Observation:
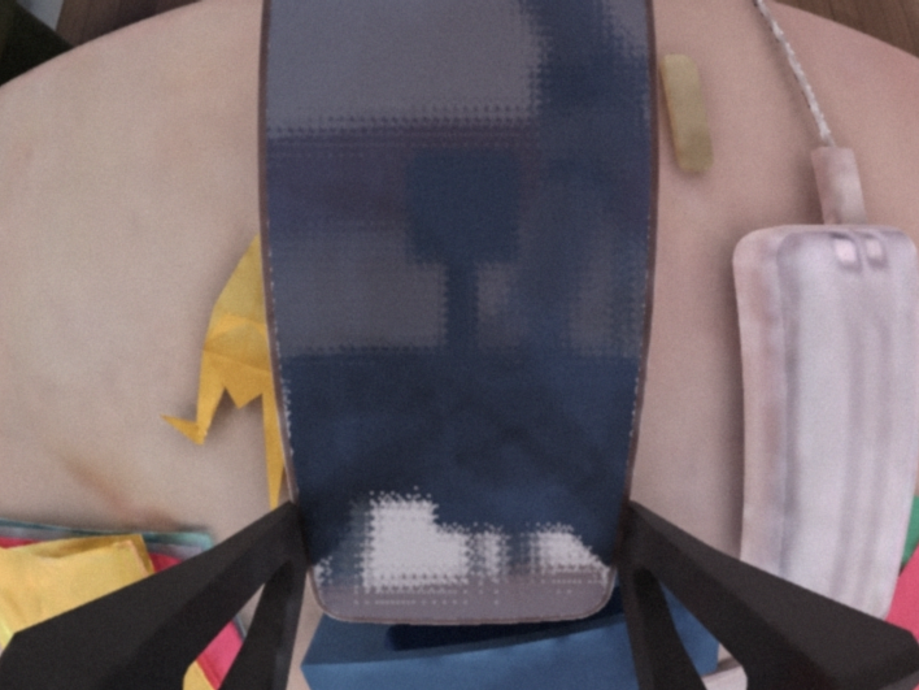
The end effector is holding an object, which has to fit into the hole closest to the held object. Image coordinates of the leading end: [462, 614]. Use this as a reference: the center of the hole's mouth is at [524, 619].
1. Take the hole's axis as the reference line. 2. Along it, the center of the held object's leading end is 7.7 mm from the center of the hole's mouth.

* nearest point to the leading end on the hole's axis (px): [520, 598]

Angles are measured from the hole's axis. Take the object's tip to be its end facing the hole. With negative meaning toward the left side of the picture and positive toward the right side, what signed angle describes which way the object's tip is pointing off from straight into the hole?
-9°

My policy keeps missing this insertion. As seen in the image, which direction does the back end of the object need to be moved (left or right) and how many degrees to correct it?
Left, 9 degrees

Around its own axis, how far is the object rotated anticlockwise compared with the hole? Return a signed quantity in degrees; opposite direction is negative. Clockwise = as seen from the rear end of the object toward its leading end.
0

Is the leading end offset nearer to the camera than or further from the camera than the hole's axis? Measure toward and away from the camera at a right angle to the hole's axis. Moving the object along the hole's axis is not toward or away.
nearer

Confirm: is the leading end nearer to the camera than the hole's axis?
yes
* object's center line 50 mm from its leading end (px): [460, 450]
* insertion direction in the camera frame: [0.18, 0.97, 0.15]
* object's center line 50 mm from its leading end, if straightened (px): [422, 440]
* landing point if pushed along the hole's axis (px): [467, 636]

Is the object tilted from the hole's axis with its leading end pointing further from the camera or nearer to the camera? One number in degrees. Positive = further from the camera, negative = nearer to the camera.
10

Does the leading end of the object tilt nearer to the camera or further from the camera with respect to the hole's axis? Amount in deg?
further, 10 degrees
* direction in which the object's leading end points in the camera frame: [0.00, 0.95, 0.31]
